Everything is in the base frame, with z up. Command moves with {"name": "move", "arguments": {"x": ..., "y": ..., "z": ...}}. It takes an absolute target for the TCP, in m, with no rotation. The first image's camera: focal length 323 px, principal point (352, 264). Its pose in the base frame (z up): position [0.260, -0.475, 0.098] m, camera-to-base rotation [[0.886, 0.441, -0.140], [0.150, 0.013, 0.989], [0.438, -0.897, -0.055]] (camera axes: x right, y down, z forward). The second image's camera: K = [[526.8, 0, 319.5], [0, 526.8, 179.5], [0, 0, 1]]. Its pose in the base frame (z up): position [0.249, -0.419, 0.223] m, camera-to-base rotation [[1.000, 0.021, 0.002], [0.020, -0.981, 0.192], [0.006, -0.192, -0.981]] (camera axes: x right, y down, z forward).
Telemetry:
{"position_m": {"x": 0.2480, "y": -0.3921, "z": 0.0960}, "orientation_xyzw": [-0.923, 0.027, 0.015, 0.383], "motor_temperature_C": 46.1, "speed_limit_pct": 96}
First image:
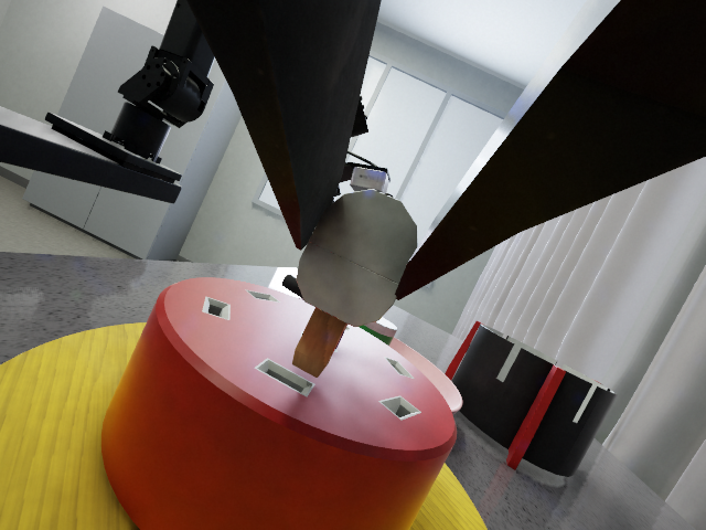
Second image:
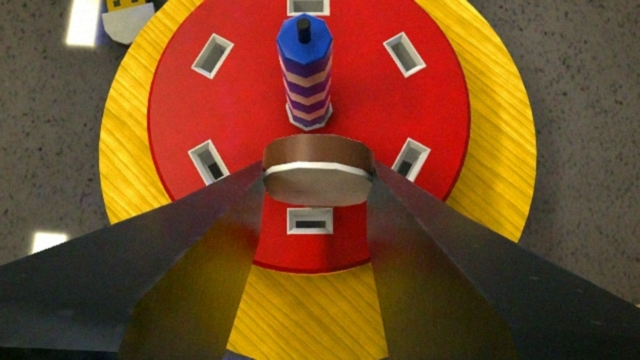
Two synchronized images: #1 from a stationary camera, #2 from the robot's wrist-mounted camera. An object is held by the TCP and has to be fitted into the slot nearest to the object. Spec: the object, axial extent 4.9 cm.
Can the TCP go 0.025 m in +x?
{"name": "move", "arguments": {"x": 0.2730, "y": -0.3921, "z": 0.0960}}
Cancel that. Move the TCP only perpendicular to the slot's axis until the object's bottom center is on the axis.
{"name": "move", "arguments": {"x": 0.2451, "y": -0.3966, "z": 0.0960}}
